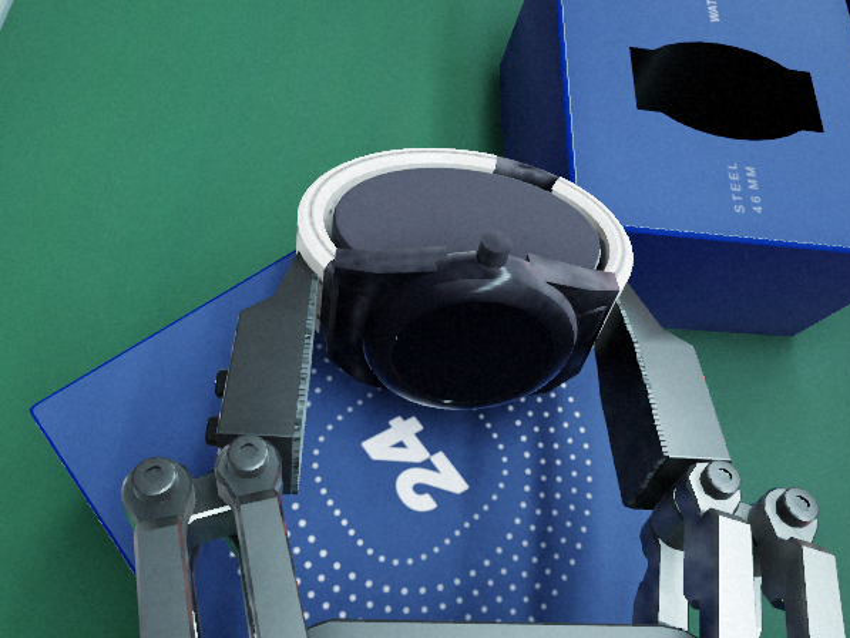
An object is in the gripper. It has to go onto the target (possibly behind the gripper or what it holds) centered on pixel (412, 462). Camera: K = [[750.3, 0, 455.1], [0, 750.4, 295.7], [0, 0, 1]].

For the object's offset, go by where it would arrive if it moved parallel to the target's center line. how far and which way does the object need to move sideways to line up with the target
5.8 mm left
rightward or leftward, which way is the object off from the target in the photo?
rightward
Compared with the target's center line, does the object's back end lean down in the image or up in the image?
up
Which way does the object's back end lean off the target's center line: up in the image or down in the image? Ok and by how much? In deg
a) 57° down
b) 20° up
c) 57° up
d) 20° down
b
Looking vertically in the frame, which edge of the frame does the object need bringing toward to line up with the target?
The bottom edge
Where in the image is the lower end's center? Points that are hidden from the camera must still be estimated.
(451, 398)
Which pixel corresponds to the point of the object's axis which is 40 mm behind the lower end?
(488, 274)
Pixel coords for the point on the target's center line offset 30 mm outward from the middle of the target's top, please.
(433, 435)
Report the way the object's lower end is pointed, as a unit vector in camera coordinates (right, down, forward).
[-0.18, 0.68, 0.71]
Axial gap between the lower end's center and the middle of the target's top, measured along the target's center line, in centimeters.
Unclear when looking along the axis: about 1.10 to 3.10 cm. A side view would settle it.
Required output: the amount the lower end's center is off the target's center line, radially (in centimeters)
1.22 cm
